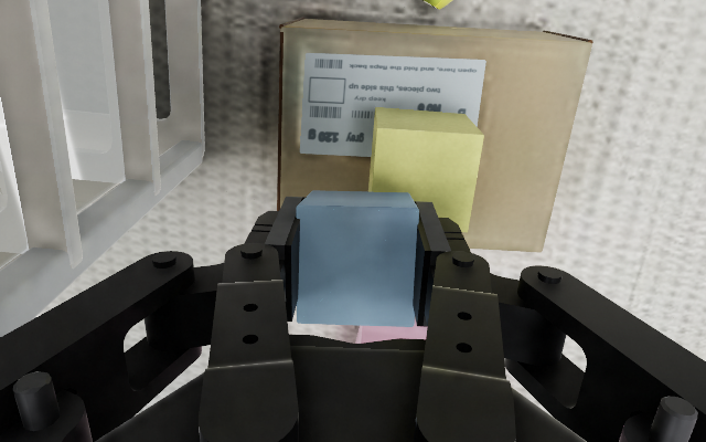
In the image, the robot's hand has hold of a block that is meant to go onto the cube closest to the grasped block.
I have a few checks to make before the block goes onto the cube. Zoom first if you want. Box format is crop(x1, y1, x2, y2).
crop(200, 102, 540, 442)
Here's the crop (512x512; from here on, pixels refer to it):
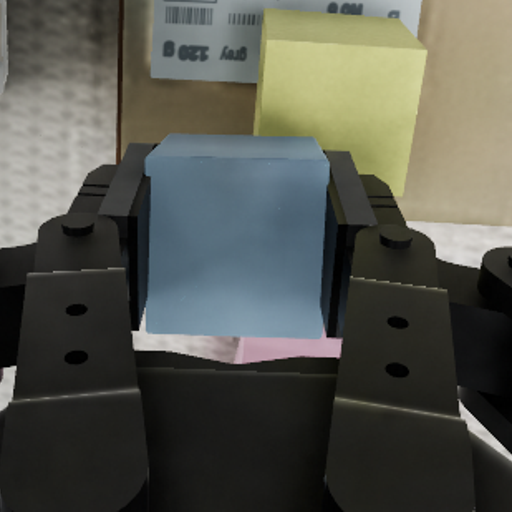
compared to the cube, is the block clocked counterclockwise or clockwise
counterclockwise
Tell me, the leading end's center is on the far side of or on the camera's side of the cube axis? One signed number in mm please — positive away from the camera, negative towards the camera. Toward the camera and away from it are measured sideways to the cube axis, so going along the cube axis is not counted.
+17.7
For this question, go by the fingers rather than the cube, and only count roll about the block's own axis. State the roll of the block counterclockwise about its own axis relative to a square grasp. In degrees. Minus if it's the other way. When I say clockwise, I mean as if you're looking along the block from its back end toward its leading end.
+1
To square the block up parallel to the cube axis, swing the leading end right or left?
right
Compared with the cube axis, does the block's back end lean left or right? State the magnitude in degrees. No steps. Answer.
right, 2°
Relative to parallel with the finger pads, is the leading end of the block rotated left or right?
right
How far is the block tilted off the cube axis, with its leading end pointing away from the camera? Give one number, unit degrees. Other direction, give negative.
+13
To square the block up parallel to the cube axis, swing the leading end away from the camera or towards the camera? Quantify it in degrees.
towards, 13°
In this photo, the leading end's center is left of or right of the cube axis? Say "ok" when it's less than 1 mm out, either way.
left
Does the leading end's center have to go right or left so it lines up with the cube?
right
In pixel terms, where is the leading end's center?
(239, 208)
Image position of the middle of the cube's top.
(336, 121)
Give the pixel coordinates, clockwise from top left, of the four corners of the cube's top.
(264, 37), (428, 49), (403, 198), (252, 186)
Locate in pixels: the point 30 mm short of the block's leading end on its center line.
(235, 242)
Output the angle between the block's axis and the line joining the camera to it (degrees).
12°
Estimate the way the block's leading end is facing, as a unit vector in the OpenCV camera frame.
[0.04, -0.17, 0.98]
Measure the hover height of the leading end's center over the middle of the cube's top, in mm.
5.5 mm
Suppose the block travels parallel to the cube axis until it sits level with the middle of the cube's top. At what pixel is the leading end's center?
(240, 198)
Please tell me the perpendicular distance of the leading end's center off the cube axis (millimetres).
29.2 mm
